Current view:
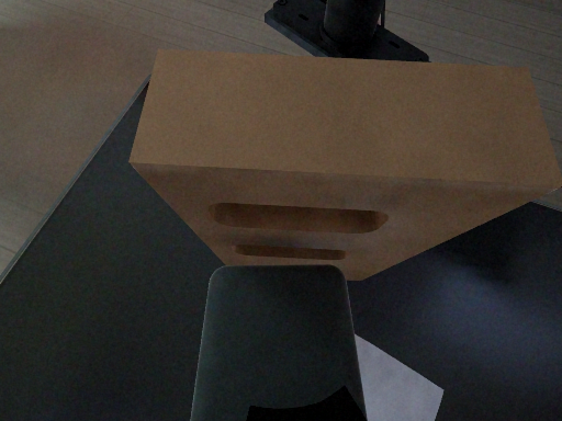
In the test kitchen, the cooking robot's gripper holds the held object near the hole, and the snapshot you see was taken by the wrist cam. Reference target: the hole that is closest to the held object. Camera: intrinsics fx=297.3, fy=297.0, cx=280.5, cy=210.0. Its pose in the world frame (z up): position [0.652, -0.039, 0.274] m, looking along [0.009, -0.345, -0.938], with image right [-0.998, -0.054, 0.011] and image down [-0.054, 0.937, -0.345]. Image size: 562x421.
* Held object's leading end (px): (277, 270)

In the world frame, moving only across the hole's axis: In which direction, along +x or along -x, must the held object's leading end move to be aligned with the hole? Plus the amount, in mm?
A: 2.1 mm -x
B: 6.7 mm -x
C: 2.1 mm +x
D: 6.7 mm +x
B
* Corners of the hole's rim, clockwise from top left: (229, 243), (354, 250), (342, 260), (236, 254)

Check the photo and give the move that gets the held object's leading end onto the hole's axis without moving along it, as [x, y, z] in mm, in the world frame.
[-6.7, 0.0, -18.4]
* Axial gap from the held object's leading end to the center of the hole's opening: 13.8 mm

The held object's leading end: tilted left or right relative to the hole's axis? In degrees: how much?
4 degrees left

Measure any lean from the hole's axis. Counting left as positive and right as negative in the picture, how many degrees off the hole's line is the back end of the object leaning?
-4°
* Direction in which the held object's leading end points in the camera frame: [-0.01, -0.80, 0.59]
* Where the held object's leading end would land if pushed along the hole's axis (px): (279, 245)

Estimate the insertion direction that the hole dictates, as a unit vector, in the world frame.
[0.00, -1.00, 0.00]
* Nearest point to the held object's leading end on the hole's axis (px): (289, 276)
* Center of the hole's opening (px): (290, 253)

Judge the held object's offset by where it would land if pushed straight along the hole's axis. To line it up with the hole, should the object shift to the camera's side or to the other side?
the other side

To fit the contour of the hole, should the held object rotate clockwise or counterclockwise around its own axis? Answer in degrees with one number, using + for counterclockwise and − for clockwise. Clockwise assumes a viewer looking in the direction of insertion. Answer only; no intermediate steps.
-1

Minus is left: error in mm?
-6.4 mm

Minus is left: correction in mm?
6.4 mm

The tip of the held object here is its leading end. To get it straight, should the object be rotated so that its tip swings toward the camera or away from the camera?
Toward the camera

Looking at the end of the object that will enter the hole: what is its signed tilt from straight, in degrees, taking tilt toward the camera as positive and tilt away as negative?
-16°
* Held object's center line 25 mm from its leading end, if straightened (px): (275, 321)
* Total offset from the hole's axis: 19.6 mm
